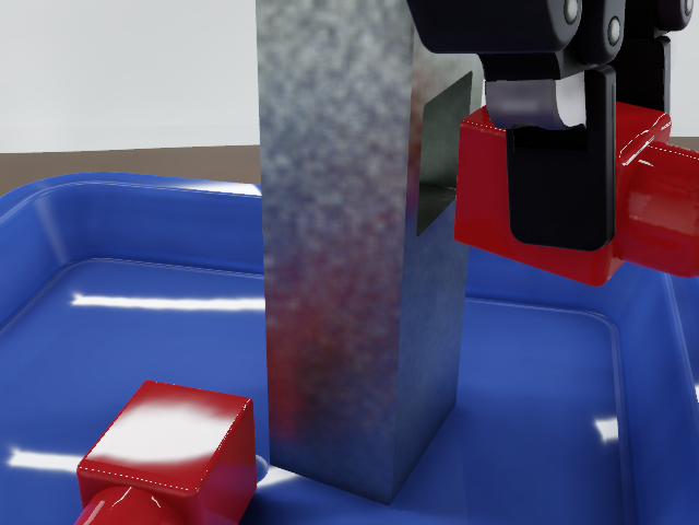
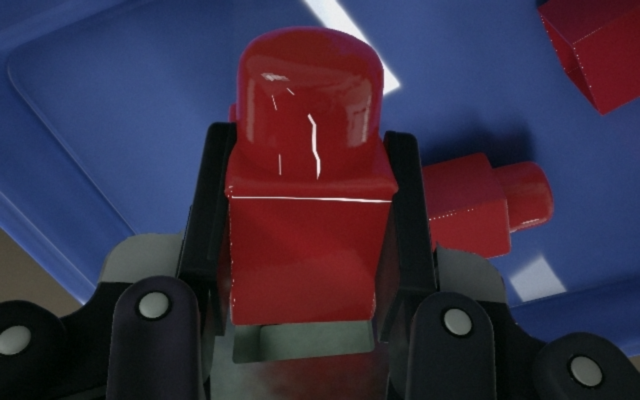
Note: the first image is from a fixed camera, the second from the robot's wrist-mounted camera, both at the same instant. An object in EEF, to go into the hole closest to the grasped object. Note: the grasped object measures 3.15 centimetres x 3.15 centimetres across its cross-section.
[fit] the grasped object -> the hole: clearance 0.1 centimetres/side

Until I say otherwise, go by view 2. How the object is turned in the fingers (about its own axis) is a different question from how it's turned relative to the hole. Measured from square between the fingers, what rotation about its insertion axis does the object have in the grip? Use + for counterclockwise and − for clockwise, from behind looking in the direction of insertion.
6°

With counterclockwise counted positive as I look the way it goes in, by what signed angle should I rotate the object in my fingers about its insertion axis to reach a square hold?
-6°

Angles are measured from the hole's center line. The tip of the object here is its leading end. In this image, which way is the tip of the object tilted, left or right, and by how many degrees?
Left, 10 degrees

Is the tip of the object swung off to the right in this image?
No.

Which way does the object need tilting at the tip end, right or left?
Right

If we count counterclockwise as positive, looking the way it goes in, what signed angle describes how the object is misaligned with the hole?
4°

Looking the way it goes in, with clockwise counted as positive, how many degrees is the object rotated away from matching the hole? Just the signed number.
-4
